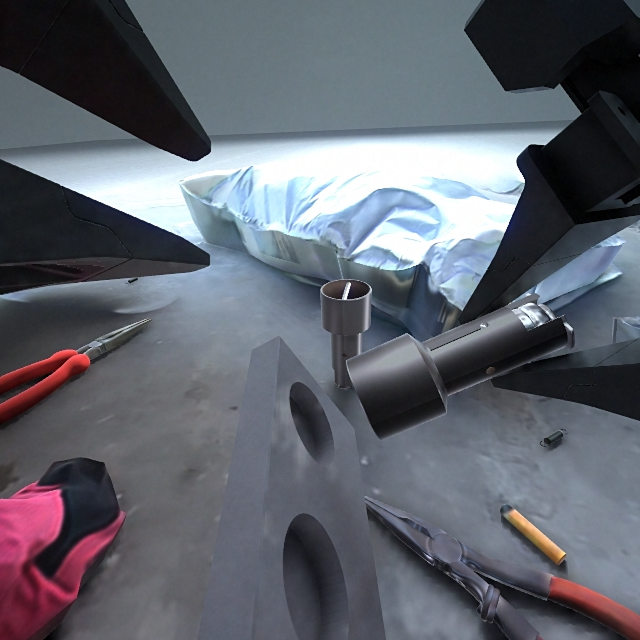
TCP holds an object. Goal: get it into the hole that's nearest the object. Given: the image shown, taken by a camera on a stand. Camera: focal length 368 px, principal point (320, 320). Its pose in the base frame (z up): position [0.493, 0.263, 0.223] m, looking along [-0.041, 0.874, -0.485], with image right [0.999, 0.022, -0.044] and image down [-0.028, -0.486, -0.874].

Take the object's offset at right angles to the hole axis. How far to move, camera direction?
4 mm toward the camera.
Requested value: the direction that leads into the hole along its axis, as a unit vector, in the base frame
[-0.88, -0.02, -0.47]
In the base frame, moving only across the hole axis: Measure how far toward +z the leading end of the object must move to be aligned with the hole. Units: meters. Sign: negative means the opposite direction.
0.002
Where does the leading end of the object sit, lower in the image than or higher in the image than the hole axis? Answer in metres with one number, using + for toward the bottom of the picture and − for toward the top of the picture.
0.000
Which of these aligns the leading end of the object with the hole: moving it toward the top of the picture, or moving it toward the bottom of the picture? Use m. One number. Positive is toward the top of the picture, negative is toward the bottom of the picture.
0.000
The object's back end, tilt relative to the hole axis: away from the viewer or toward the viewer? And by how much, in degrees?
8 degrees away
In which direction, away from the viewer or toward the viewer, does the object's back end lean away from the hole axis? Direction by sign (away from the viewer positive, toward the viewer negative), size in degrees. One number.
8
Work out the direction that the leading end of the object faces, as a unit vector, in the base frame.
[-0.92, -0.12, -0.38]
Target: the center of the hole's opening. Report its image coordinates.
(313, 422)
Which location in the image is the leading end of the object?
(363, 399)
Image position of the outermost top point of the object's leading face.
(346, 360)
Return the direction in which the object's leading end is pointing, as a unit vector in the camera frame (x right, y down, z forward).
[-0.90, 0.42, 0.12]
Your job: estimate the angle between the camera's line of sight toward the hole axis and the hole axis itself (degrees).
68
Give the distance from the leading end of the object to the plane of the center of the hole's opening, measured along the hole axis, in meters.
0.025
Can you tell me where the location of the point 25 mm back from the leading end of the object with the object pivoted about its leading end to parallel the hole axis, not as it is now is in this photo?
(413, 377)
